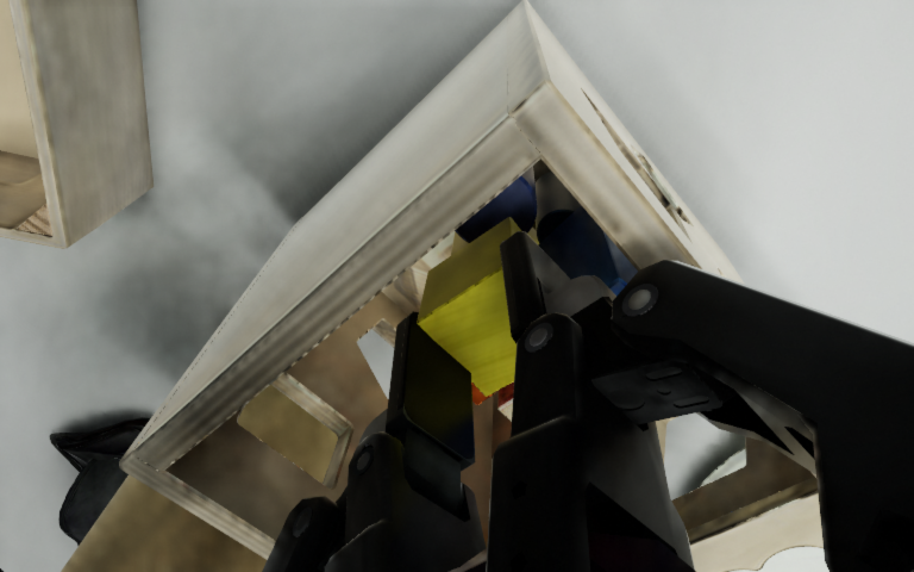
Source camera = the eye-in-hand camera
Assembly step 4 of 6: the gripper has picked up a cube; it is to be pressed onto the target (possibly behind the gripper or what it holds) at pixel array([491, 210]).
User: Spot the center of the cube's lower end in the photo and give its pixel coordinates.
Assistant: (497, 280)
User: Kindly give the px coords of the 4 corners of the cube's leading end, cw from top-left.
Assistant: (427, 271), (510, 215), (568, 290), (487, 338)
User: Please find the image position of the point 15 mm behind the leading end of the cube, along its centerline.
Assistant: (497, 308)
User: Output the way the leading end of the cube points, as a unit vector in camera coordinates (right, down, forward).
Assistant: [0.06, -0.49, 0.87]
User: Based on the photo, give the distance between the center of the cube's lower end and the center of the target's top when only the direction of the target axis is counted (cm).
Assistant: 2.7
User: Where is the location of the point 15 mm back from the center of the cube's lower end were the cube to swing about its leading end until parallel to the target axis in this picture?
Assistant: (497, 309)
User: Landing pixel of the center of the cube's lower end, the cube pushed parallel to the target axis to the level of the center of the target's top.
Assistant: (499, 239)
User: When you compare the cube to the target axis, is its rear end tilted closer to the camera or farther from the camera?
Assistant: Closer
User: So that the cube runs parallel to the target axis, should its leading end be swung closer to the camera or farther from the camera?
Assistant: Closer
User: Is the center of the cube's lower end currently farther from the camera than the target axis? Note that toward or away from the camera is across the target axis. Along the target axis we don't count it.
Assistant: Yes
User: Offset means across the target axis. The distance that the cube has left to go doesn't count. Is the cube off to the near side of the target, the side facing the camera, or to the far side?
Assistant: far
